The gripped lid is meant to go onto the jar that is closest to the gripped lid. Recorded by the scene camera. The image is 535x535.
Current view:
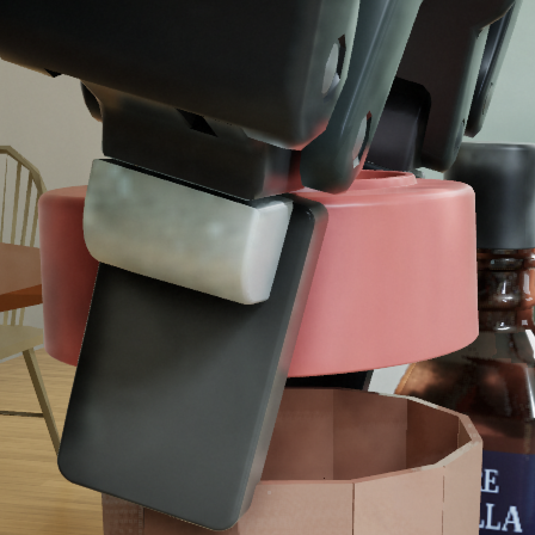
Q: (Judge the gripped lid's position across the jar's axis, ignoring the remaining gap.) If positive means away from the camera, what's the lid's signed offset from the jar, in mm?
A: +4.8 mm
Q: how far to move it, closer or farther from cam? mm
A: closer, 4.8 mm
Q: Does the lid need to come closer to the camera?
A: Yes.
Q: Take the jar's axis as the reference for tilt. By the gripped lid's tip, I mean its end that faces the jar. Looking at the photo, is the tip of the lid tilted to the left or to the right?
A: To the right.
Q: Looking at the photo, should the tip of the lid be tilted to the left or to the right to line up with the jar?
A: To the left.
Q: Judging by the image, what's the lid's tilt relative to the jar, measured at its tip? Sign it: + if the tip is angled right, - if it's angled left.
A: 2°
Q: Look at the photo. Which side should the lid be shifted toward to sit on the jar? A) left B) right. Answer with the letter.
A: B
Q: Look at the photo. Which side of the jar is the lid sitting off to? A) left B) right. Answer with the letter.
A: A
